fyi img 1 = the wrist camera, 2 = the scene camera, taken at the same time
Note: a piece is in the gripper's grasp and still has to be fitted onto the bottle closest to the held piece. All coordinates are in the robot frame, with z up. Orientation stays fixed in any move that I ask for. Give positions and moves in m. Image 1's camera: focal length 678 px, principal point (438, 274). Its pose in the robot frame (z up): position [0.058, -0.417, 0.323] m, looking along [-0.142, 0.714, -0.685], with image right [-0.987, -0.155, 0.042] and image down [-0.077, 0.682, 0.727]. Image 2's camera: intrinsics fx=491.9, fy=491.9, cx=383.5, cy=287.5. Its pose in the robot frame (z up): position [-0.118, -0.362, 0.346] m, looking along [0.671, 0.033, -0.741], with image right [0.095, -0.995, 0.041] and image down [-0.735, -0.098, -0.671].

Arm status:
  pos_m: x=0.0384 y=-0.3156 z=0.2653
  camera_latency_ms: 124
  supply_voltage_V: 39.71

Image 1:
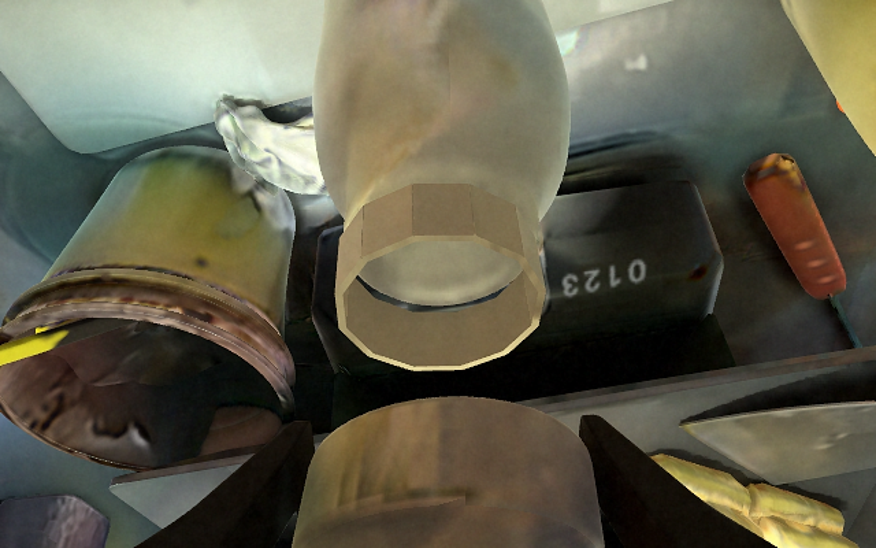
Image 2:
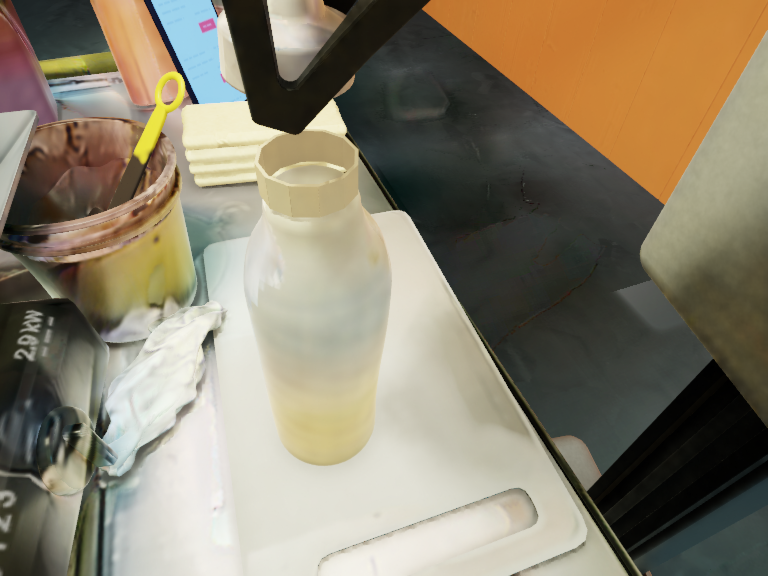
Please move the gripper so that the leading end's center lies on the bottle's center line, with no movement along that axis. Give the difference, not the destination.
x=0.0007 y=-0.0038 z=0.0000

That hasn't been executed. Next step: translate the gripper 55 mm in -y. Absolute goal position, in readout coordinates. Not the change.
x=0.0384 y=-0.3706 z=0.2653

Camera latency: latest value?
124 ms
